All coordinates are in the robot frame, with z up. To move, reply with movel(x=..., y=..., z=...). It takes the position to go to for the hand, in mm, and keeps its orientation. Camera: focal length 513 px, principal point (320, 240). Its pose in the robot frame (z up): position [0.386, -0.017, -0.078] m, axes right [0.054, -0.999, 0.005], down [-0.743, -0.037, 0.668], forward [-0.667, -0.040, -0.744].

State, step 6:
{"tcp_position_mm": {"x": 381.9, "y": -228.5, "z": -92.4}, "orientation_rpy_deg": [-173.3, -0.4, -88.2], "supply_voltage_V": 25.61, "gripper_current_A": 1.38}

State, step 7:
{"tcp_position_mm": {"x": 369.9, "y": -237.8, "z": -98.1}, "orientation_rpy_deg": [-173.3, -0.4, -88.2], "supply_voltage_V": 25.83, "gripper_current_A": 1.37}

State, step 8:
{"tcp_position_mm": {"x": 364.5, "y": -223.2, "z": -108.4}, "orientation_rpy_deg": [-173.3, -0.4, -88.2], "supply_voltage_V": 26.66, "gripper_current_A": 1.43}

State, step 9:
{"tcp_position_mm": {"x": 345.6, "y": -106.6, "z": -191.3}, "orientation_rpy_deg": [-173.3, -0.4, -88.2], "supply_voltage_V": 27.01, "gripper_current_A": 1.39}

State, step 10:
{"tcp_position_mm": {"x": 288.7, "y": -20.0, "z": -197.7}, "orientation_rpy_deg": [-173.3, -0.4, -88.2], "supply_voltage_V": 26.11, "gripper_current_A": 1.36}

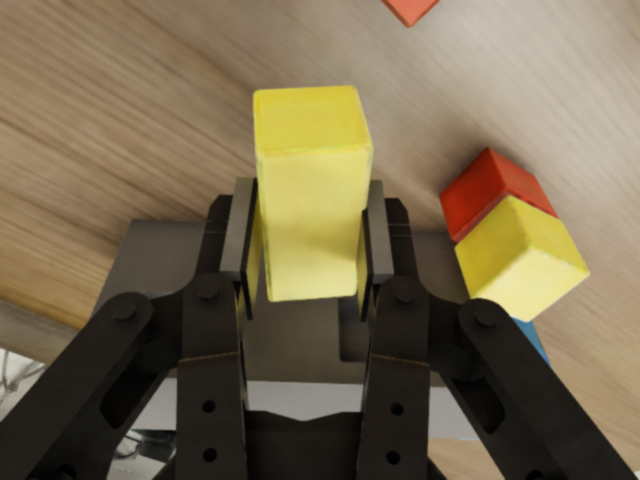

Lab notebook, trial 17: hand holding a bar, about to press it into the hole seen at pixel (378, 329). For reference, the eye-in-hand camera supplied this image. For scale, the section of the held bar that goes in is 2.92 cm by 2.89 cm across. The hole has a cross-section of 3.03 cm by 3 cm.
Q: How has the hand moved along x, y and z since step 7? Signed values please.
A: {"x": -81.2, "y": 217.8, "z": -99.6}
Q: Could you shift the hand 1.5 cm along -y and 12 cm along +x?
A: movel(x=408.7, y=-35.0, z=-197.7)
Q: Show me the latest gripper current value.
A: 1.36 A
